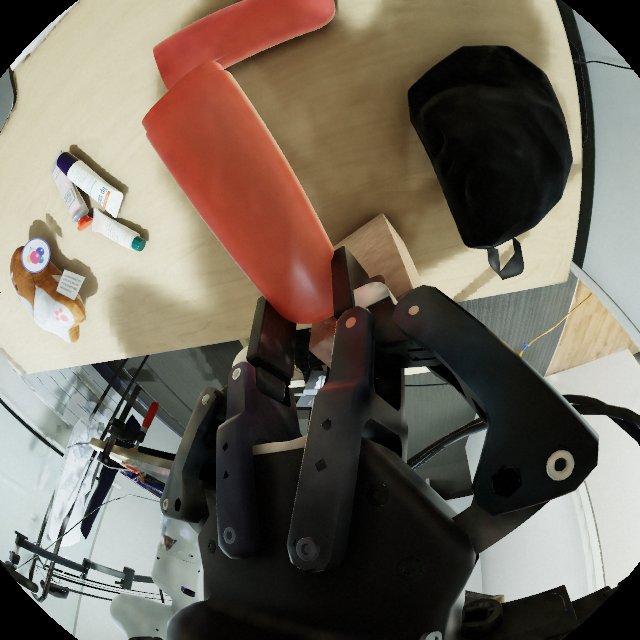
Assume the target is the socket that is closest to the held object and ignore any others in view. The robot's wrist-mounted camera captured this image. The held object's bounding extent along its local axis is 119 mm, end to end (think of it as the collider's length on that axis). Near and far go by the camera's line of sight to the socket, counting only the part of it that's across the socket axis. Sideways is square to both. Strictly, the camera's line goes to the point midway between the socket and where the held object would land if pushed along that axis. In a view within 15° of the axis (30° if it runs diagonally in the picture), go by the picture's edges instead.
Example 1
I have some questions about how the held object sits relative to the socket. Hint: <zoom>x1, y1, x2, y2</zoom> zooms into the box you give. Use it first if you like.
<zoom>70, 60, 440, 430</zoom>
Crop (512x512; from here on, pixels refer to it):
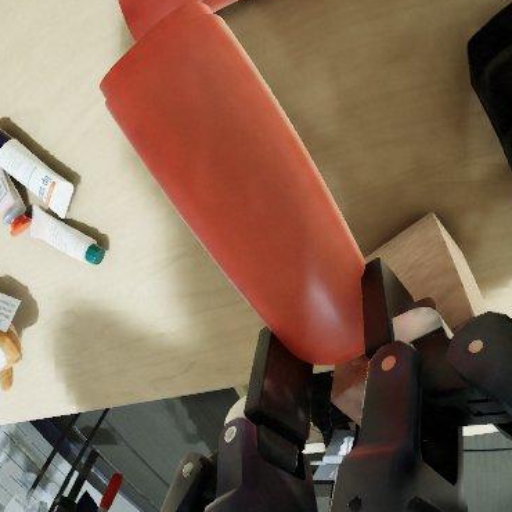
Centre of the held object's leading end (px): [353, 353]
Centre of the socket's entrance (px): [391, 331]
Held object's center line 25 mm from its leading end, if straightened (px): [302, 303]
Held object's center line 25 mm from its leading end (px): [314, 293]
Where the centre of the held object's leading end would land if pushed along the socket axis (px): [358, 357]

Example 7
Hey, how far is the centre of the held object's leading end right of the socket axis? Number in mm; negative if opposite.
-14.4

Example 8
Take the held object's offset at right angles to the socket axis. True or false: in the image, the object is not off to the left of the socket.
False
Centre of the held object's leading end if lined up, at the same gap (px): [387, 326]
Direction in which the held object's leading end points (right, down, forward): [0.49, 0.73, 0.47]

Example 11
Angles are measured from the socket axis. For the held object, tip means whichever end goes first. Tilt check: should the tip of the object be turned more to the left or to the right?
right

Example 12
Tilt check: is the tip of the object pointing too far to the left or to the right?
left
